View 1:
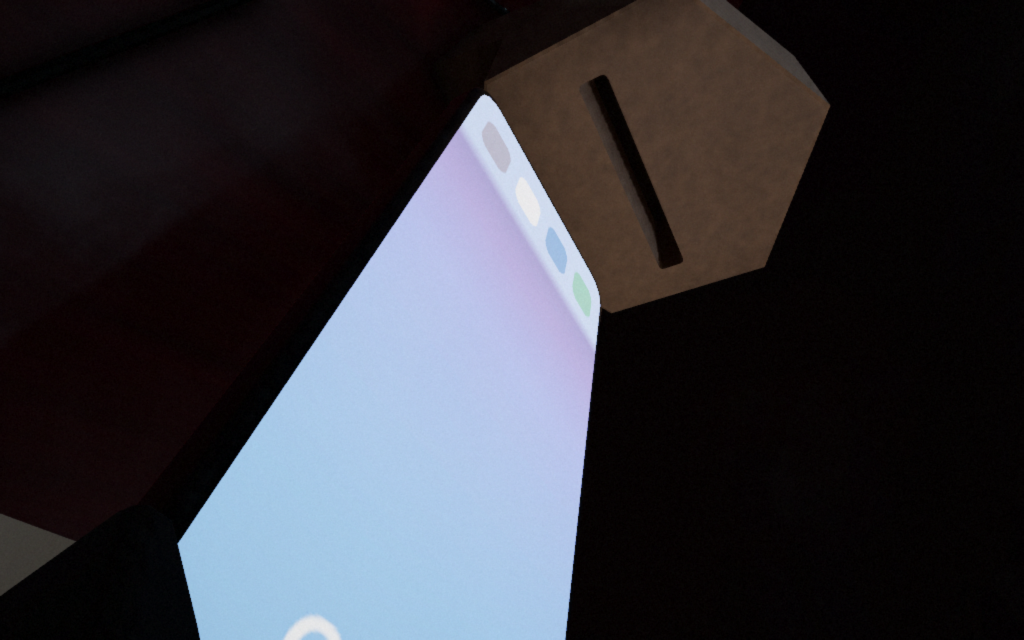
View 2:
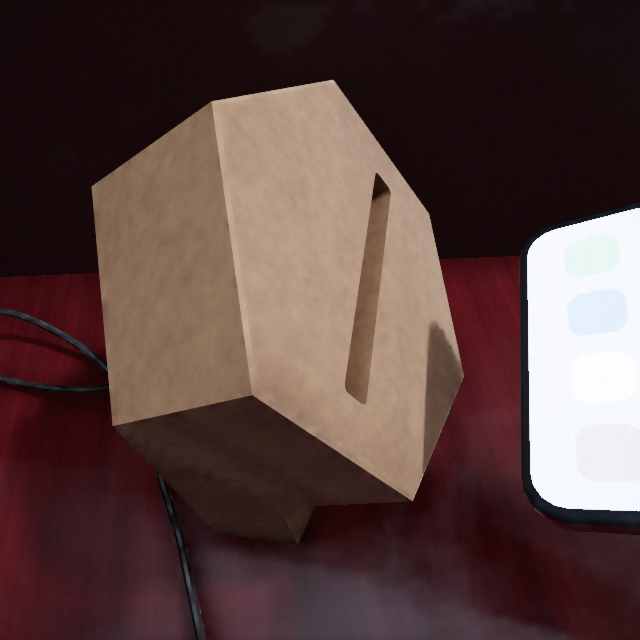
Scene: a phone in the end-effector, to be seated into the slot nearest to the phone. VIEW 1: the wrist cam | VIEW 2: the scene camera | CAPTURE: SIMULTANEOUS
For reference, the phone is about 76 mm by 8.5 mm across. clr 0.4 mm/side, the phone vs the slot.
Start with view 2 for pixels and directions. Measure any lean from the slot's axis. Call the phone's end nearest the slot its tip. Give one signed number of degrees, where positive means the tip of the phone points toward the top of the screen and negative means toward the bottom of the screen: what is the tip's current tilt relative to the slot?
3.9
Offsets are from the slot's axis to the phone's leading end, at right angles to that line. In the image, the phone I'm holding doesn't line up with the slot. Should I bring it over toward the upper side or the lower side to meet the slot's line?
upper
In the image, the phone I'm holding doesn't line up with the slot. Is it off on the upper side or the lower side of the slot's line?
lower
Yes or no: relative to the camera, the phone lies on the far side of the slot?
Yes
